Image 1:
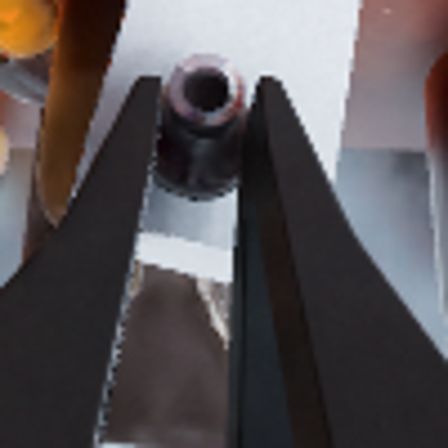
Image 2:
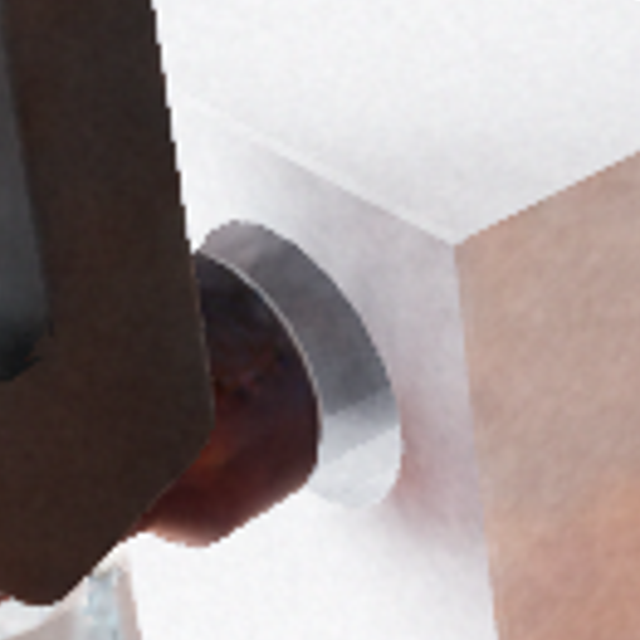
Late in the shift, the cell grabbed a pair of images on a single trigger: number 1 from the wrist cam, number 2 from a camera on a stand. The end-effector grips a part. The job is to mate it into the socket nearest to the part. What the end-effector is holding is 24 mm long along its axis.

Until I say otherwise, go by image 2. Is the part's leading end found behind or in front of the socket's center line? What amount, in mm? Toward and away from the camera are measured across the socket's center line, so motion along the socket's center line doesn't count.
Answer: In front, 1.0 mm
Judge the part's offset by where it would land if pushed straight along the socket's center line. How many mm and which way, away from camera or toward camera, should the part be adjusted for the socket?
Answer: 1.0 mm away from the camera.
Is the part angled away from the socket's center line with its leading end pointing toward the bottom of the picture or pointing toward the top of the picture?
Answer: Up
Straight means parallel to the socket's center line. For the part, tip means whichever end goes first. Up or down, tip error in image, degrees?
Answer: Up 2°
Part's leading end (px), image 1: (196, 146)
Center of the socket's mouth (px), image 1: (197, 140)
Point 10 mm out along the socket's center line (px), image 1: (202, 121)
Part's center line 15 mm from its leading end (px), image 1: (205, 113)
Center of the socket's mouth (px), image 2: (294, 363)
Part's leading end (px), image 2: (247, 359)
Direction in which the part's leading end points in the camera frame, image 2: [0.80, -0.41, 0.44]
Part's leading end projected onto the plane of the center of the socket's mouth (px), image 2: (290, 337)
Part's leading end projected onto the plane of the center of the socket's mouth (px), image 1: (195, 151)
